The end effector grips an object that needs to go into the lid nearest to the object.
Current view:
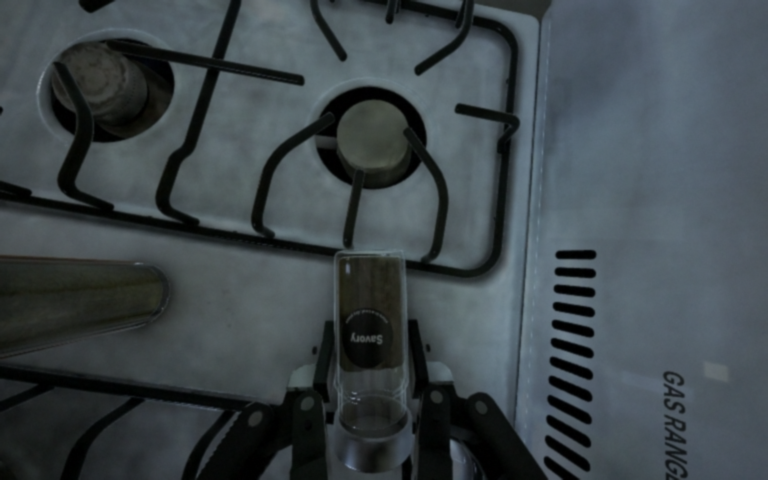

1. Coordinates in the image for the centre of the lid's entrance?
(373, 413)
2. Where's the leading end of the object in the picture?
(372, 406)
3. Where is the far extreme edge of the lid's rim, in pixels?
(374, 395)
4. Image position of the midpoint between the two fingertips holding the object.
(371, 325)
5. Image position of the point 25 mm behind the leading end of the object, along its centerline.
(371, 360)
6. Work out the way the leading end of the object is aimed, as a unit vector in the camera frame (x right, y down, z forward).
[0.02, 0.99, -0.12]
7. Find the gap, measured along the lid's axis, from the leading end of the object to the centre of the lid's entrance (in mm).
4.8 mm
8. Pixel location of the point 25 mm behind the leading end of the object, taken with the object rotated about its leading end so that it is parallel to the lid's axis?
(374, 359)
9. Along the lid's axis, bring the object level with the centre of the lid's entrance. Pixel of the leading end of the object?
(372, 415)
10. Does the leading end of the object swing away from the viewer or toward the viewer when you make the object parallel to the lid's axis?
Toward
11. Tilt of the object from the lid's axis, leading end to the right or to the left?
Right
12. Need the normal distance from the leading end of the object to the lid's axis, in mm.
1.9 mm
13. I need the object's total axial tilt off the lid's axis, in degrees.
4°
